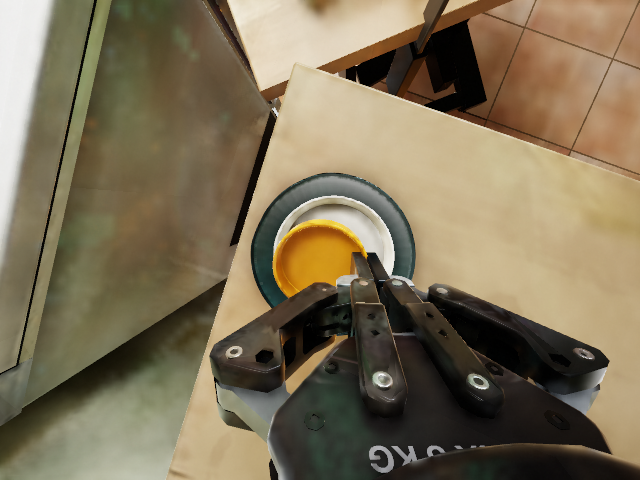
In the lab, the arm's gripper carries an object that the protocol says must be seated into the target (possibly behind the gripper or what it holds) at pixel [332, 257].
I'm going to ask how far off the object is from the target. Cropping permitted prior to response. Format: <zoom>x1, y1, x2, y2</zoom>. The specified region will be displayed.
<zoom>190, 140, 440, 390</zoom>
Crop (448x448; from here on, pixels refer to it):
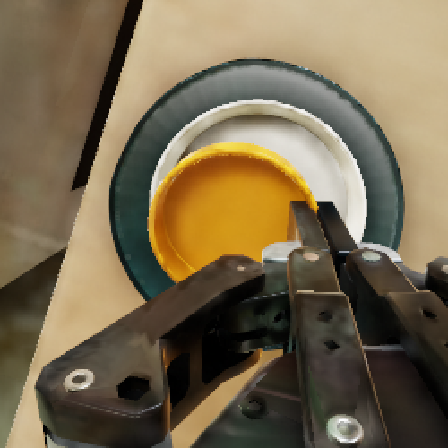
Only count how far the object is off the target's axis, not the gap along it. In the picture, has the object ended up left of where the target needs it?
Yes
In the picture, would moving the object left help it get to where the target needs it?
No
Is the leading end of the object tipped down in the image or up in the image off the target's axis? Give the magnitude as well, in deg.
12° up
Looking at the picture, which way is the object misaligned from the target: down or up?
Up
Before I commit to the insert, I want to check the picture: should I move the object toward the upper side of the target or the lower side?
Move it toward the lower side in the picture.
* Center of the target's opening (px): (255, 209)
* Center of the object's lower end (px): (235, 217)
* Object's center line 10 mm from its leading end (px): (233, 229)
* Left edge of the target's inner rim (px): (153, 208)
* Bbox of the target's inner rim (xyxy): [154, 106, 358, 307]
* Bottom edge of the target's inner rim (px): (254, 308)
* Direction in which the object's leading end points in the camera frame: [0.08, -0.33, 0.94]
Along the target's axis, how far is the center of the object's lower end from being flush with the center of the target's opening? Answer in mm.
Hard to tell from nearly end-on: roughly 17 to 39 mm. A side view would help.
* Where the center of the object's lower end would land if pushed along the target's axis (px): (239, 202)
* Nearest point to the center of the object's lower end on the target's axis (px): (255, 226)
